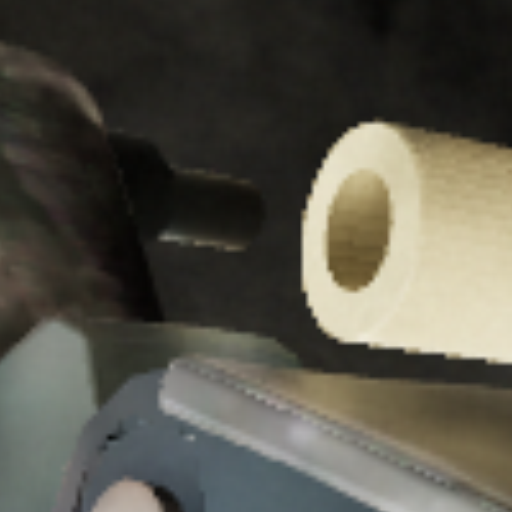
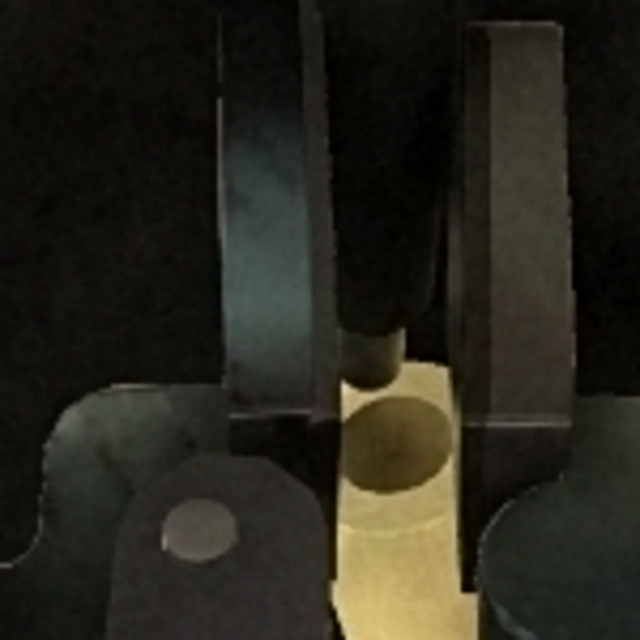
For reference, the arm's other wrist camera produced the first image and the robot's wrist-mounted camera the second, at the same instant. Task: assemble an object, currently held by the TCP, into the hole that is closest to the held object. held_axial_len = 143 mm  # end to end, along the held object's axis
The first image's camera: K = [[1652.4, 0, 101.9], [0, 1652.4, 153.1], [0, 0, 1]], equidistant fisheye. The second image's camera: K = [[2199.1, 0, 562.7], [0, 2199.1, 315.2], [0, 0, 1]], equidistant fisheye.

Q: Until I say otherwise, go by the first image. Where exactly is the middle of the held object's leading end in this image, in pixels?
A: [239, 214]
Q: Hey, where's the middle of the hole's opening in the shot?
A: [357, 230]
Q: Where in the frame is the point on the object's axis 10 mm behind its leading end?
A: [153, 199]
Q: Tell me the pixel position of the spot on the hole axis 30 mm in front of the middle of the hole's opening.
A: [48, 176]
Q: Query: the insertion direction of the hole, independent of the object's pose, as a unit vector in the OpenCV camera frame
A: [0.91, 0.17, 0.38]
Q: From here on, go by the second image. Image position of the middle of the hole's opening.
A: [393, 443]
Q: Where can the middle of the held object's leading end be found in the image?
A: [367, 360]
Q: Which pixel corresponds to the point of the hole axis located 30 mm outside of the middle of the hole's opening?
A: [326, 211]
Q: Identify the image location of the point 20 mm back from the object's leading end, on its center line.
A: [374, 234]
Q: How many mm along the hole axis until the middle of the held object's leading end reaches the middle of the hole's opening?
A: 12.3 mm
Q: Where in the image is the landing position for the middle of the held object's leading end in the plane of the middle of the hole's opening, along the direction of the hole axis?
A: [393, 448]
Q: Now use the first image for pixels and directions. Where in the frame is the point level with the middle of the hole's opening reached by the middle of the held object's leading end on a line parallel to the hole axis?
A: [359, 234]
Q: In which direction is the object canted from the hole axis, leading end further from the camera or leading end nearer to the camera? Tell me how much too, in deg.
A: 17.1 deg further
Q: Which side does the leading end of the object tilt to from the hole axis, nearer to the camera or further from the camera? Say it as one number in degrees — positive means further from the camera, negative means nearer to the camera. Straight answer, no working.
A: 17.1
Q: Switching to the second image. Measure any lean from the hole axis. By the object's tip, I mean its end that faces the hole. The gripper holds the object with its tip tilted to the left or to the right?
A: The tip is tilted to the left.
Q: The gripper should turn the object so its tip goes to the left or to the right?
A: So the tip goes to the right.
